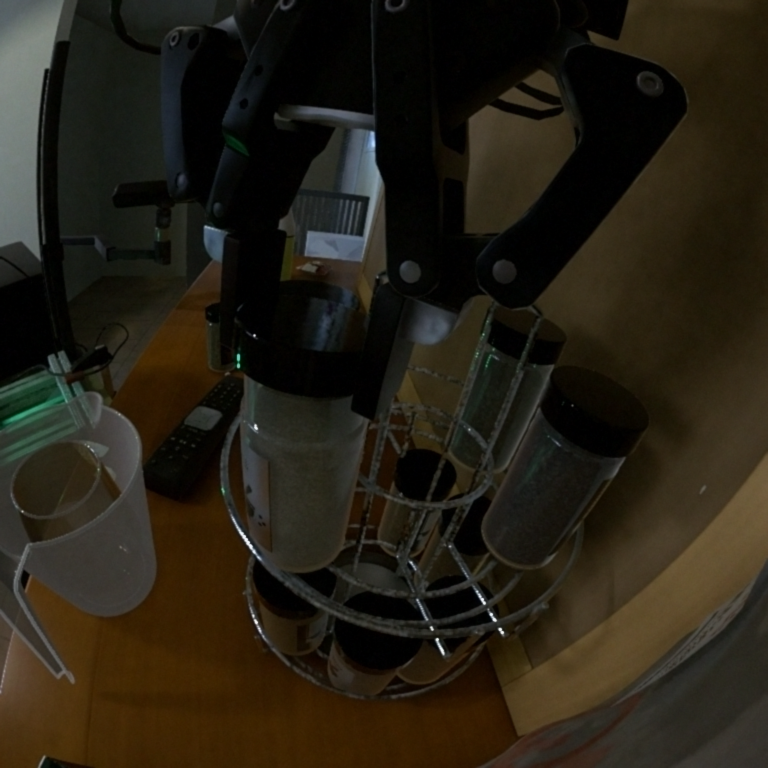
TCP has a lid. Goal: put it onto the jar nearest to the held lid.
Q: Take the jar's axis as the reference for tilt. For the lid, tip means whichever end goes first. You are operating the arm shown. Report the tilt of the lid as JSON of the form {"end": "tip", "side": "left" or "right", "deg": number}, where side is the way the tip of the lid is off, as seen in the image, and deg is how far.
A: {"end": "tip", "side": "left", "deg": 4}
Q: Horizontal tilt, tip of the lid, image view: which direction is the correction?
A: Right
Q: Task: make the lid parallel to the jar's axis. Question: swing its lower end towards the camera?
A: No
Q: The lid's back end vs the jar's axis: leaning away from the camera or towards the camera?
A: Away
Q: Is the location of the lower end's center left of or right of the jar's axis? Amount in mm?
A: Left, 1.2 mm
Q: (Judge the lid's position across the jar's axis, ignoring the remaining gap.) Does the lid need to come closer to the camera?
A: Yes.
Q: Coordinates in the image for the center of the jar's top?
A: (305, 402)
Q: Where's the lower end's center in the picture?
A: (305, 358)
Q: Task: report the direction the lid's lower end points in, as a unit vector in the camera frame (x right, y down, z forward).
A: [-0.24, 0.86, 0.45]
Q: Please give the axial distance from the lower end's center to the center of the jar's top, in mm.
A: 15.2 mm
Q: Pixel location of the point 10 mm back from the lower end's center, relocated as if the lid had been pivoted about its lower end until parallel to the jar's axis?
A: (308, 328)
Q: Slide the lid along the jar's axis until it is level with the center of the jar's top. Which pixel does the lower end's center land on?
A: (302, 398)
